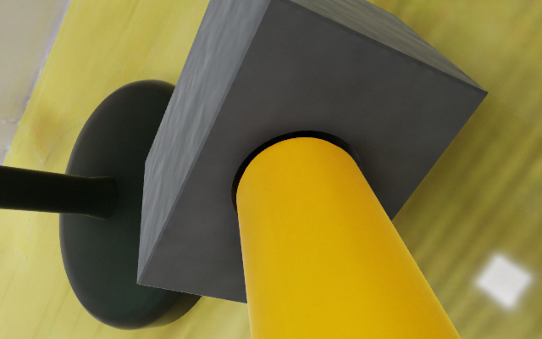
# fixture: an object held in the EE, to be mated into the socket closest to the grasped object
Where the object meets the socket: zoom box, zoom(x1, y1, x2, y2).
zoom(120, 10, 420, 310)
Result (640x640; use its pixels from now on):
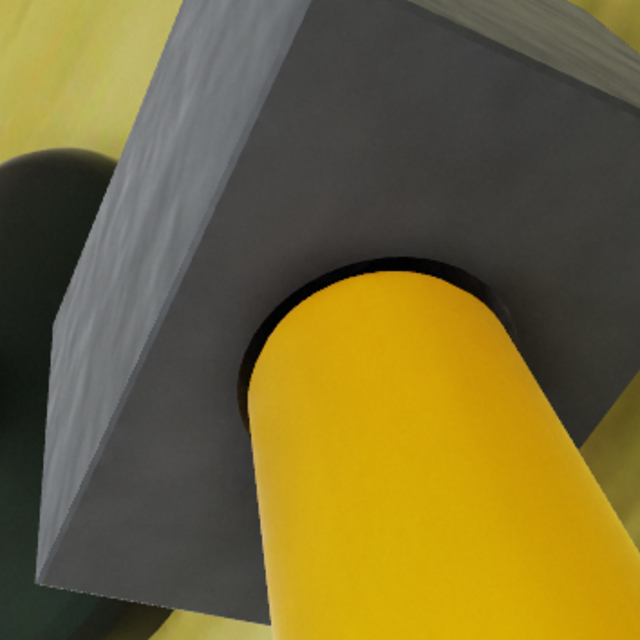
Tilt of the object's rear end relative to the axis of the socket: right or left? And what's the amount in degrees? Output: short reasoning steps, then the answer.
Leading end at (376, 373)
20 mm back along its center line: (427, 525)
If it were straight, that would be at (432, 528)
The difference has a component of 3.5 px left
At about 12.94 px/mm, that's 3.5 / 12.94 = 0.3 mm
Its rear end leans asin(0.3 / 20) = 1° that way, so its leading end points right
Final answer: left, 1°
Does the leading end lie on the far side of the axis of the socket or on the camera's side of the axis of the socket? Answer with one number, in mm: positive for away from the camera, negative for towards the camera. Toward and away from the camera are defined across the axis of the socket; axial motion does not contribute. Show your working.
Leading end at (376, 373), socket at (380, 381)
Gap along the axis ≈ 1.7 mm
Pushed straight in, it lands at (372, 362)
Its miss has a component of 20.4 px towards the camera
Scale that way ≈ 8.13 px/mm
Offset = 20.4 / 8.13 = 2.5 mm
Final answer: -2.5
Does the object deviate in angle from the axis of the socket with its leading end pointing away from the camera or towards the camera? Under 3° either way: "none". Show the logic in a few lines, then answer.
Leading end at (376, 373)
20 mm back along its center line: (427, 525)
If it were straight, that would be at (432, 528)
The difference has a component of 3.7 px towards the camera
At about 8.77 px/mm, that's 3.7 / 8.77 = 0.4 mm
Its rear end leans asin(0.4 / 20) = 1° that way, so its leading end points away from the camera
Final answer: none
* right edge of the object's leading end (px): (496, 331)
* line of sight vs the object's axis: 38°
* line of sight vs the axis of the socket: 40°
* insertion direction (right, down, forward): [-0.17, -0.57, 0.80]
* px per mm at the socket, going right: 10.4
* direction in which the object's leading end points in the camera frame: [-0.15, -0.56, 0.81]
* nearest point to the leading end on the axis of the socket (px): (384, 392)
